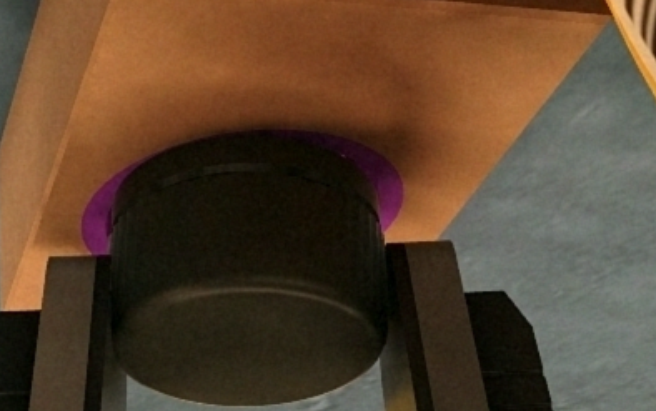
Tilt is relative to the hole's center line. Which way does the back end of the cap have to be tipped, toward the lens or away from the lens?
Away from the lens
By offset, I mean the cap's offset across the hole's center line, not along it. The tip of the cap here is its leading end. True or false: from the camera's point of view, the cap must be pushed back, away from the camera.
True
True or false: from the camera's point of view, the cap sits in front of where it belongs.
True
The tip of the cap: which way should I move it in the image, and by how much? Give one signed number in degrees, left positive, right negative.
6°
